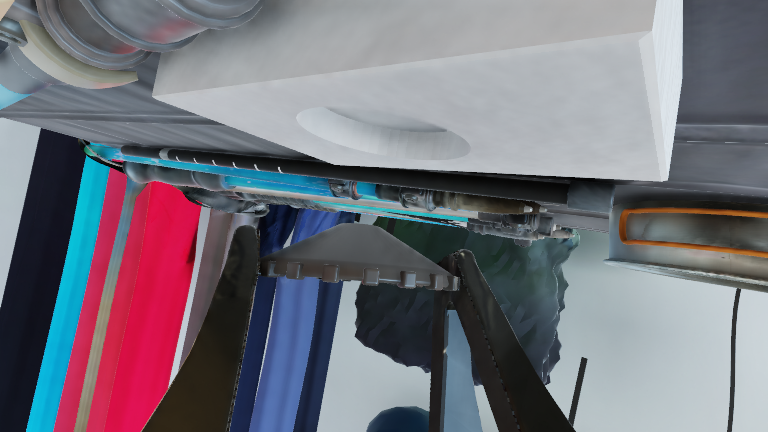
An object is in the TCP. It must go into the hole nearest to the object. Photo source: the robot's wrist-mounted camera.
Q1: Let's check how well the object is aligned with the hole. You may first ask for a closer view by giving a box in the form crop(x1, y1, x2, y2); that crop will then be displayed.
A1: crop(130, 32, 530, 432)
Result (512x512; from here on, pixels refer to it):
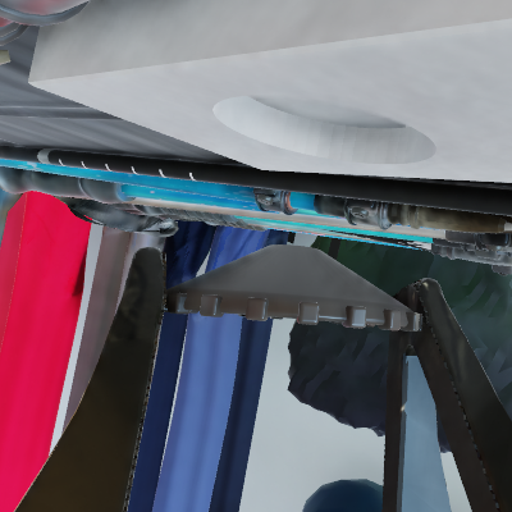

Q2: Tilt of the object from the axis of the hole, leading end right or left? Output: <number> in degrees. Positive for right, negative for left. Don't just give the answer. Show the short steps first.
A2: Leading end at (294, 248)
10 mm back along its center line: (290, 296)
If it were straight, that would be at (286, 295)
The difference has a component of 4.5 px right
At about 4.83 px/mm, that's 4.5 / 4.83 = 0.9 mm
Its rear end leans asin(0.9 / 10) = 5° that way, so its leading end points left
Answer: -5

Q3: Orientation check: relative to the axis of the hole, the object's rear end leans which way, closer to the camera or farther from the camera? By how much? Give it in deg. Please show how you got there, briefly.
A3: If it were straight, the object would be seen about 89° from end-on
It's seen about 83° from end-on
Its rear end leans 89 - 83 = 6° closer to the camera, so its leading end points farther from the camera
Answer: 6° closer
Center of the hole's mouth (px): (324, 135)
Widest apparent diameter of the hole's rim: 227 px
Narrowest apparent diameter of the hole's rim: 56 px
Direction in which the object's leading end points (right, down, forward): [0.08, -0.98, 0.16]
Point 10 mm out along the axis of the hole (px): (316, 181)
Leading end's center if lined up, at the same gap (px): (303, 250)
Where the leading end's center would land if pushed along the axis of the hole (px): (315, 133)
